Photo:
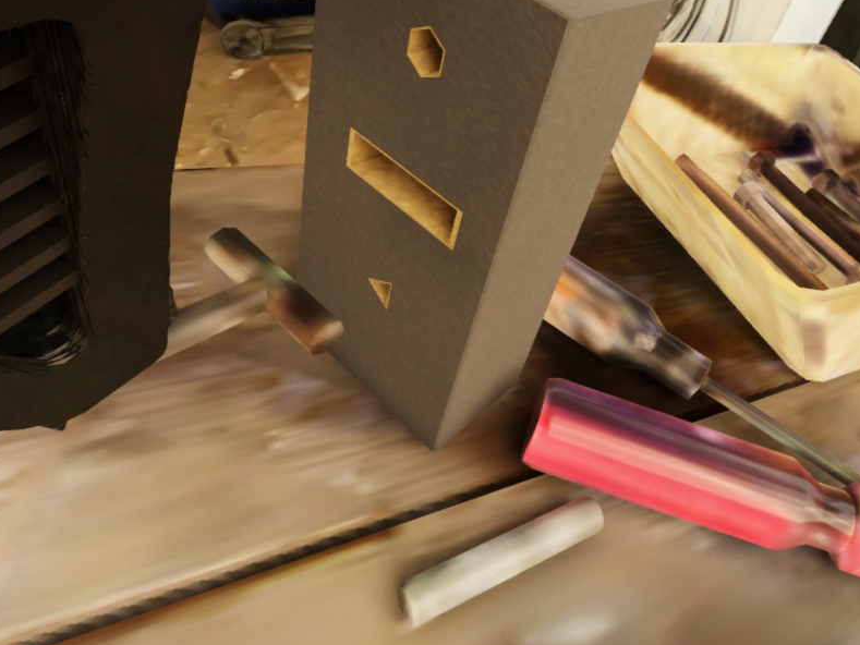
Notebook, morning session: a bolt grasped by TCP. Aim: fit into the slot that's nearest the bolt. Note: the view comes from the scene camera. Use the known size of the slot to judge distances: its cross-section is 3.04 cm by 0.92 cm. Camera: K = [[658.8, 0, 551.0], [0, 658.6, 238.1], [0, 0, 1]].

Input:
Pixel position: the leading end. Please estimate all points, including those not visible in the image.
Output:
[290, 280]
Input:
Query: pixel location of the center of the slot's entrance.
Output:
[400, 187]
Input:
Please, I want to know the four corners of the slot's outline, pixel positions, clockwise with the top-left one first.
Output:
[354, 131], [457, 210], [448, 245], [350, 167]
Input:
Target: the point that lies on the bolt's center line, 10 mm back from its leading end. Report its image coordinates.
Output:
[235, 305]
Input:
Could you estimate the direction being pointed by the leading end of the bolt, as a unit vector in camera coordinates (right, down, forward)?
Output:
[0.58, -0.34, 0.74]
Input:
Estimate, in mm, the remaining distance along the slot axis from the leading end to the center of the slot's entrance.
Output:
31.9 mm
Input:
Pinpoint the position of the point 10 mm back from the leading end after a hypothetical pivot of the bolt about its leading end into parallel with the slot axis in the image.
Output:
[235, 306]
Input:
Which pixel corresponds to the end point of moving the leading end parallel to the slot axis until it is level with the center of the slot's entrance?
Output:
[426, 216]
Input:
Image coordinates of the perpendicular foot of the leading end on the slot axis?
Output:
[261, 244]
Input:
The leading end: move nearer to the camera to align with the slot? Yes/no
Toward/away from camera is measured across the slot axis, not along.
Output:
no
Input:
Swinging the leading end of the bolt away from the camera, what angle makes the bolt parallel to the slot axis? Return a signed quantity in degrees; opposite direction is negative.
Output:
-2
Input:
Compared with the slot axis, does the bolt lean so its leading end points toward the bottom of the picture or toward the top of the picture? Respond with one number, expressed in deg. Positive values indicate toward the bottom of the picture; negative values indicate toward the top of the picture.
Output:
1
